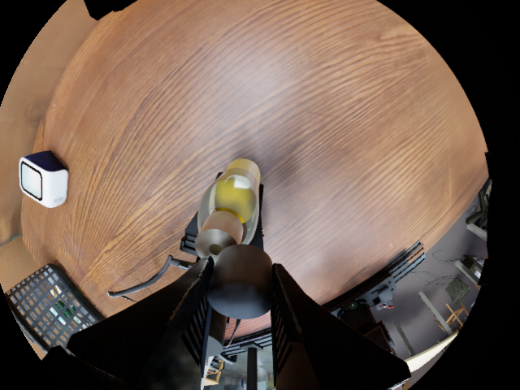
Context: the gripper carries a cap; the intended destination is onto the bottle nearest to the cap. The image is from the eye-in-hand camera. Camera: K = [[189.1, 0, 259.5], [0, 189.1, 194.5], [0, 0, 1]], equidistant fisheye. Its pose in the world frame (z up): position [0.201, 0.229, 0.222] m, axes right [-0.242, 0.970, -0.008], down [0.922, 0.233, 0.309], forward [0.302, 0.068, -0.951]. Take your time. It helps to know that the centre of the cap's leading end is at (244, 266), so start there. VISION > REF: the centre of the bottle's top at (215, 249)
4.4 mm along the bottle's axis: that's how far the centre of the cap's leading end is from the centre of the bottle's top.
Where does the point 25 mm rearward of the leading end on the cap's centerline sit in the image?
(240, 301)
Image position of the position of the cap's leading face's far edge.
(238, 284)
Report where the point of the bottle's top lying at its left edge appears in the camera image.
(194, 243)
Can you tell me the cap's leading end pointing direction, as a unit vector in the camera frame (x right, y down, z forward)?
[0.01, -0.35, 0.94]
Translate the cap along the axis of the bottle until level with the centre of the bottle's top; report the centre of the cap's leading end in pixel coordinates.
(244, 262)
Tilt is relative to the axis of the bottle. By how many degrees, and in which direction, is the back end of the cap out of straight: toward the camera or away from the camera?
2°, away from the camera
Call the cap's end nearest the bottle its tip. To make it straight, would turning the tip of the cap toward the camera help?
No
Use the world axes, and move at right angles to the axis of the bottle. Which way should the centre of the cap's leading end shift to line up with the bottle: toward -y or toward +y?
-y
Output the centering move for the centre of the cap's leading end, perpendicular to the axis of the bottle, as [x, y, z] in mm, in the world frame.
[-4.0, -17.8, 0.0]
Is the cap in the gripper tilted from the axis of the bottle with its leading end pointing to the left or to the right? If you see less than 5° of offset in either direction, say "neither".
neither
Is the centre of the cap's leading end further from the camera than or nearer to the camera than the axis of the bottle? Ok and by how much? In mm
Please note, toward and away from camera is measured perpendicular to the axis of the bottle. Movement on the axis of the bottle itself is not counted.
further, 4 mm
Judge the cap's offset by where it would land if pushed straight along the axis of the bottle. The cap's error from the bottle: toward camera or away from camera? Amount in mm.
Away from camera, 4 mm.
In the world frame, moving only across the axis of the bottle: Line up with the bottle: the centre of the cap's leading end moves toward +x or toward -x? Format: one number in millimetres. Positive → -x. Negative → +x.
4
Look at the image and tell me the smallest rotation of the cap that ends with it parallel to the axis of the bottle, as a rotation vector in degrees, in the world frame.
[0, -2, 0]
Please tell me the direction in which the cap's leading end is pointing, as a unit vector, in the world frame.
[-0.04, -0.01, -1.00]
